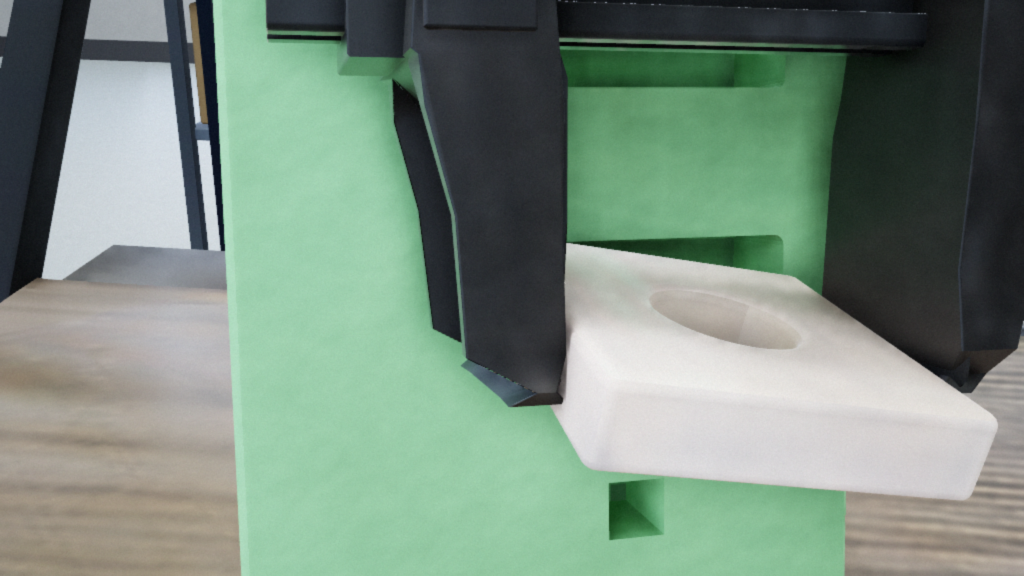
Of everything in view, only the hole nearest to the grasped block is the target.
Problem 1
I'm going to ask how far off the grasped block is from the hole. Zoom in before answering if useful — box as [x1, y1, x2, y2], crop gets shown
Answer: [430, 76, 930, 576]
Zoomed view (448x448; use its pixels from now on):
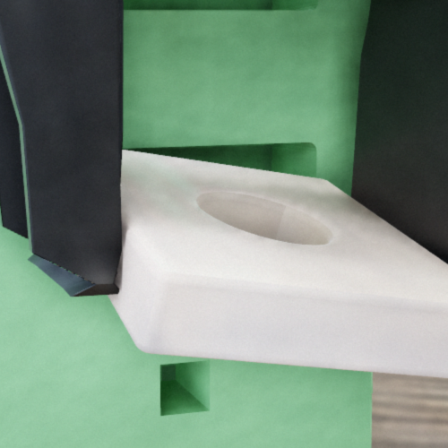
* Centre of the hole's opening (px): (184, 184)
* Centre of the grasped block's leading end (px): (194, 189)
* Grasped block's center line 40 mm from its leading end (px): (320, 313)
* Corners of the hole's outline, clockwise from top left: (41, 151), (316, 142), (316, 215), (42, 229)
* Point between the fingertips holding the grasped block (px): (255, 267)
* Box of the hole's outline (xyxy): [41, 142, 316, 229]
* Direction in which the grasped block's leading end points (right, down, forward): [-0.23, -0.34, 0.91]
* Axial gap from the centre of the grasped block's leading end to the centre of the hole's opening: 4 mm
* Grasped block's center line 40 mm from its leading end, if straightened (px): (327, 227)
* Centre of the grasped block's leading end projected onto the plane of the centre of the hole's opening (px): (184, 186)
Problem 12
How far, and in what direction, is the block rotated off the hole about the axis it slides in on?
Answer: 10 degrees clockwise
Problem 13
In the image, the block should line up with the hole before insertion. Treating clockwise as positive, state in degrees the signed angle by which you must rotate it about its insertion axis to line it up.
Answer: -10°
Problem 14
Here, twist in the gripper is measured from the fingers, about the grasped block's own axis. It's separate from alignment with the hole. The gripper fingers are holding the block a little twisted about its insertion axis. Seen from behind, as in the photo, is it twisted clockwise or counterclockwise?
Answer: Clockwise
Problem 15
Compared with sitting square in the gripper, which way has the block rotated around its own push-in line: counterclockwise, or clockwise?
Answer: It has rotated clockwise, by 10 degrees.
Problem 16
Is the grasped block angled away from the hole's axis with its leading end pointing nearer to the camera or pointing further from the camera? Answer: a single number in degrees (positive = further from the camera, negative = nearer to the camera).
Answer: -4
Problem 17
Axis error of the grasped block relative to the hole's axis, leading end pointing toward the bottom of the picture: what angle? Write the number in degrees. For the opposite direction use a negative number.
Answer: -14
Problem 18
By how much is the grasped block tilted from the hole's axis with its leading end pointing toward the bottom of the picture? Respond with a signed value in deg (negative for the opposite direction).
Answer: -14
